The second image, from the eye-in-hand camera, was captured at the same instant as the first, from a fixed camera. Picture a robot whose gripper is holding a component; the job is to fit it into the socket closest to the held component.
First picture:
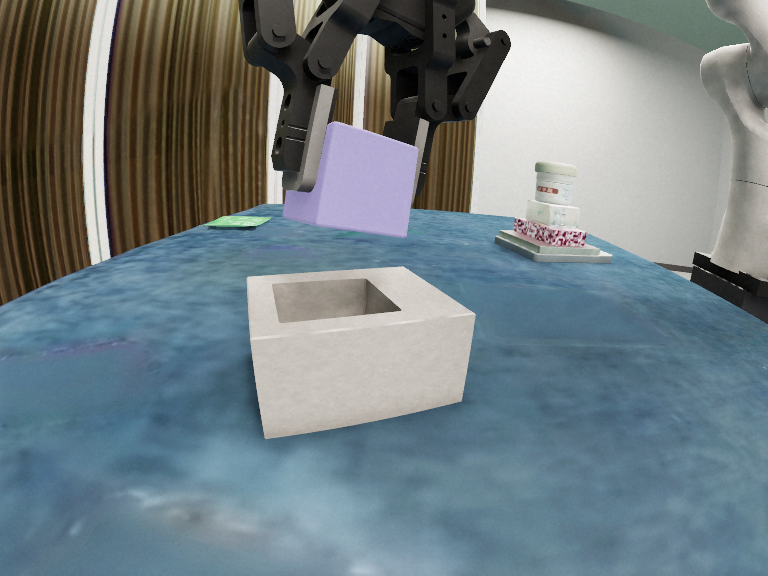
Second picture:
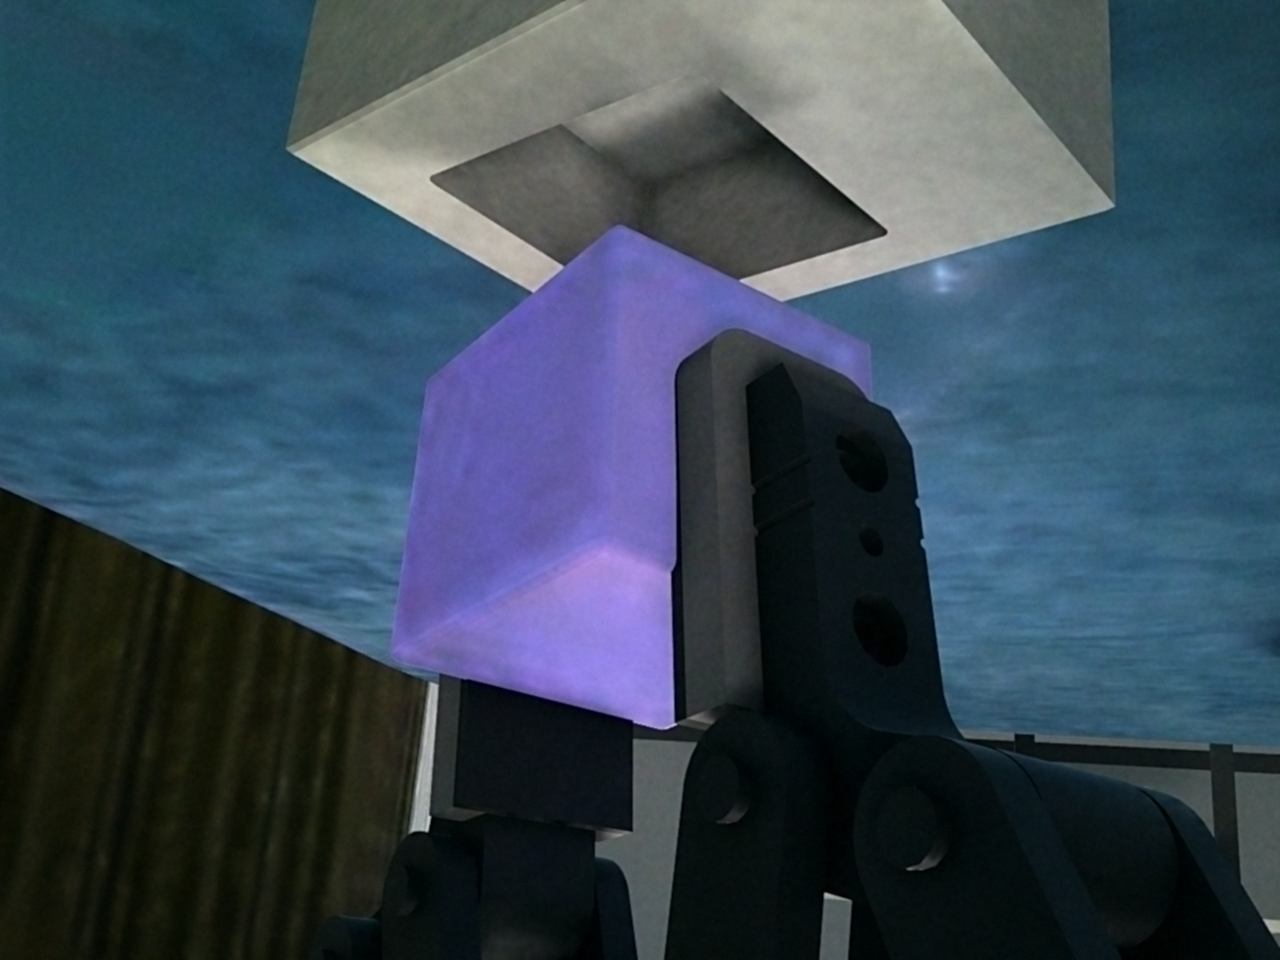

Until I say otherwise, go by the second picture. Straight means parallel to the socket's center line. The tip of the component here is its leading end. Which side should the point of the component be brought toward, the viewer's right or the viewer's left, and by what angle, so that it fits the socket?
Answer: The viewer's right, 4°
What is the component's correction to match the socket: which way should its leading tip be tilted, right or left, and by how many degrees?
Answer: Right, 4 degrees
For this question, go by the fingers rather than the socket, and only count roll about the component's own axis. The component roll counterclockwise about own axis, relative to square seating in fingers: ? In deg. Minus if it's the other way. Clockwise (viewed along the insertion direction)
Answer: 1
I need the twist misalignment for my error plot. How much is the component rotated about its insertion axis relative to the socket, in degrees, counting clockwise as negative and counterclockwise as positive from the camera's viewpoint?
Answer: 14°
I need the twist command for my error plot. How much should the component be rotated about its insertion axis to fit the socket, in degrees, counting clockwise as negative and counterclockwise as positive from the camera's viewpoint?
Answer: -14°
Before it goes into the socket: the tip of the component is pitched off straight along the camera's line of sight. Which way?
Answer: Away from the lens
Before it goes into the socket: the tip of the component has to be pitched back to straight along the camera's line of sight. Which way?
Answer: Toward the lens
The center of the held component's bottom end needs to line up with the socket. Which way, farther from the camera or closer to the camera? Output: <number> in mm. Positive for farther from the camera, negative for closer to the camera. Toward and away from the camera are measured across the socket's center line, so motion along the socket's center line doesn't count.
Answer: 9.1
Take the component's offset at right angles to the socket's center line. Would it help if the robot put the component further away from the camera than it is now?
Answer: Yes
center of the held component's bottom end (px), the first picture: [340, 227]
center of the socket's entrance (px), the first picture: [329, 296]
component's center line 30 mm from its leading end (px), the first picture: [354, 152]
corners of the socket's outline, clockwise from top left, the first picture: [270, 284], [365, 277], [402, 310], [279, 323]
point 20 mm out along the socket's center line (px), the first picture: [329, 245]
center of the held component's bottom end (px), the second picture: [641, 361]
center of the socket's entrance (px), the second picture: [657, 207]
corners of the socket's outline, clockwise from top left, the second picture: [422, 181], [690, 60], [891, 234], [635, 311]
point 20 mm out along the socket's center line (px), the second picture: [643, 349]
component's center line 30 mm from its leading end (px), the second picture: [638, 603]
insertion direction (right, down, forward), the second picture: [0.09, -0.94, 0.32]
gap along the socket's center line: 25.7 mm
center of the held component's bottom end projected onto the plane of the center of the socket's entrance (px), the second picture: [660, 168]
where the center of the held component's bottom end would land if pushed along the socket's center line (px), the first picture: [340, 289]
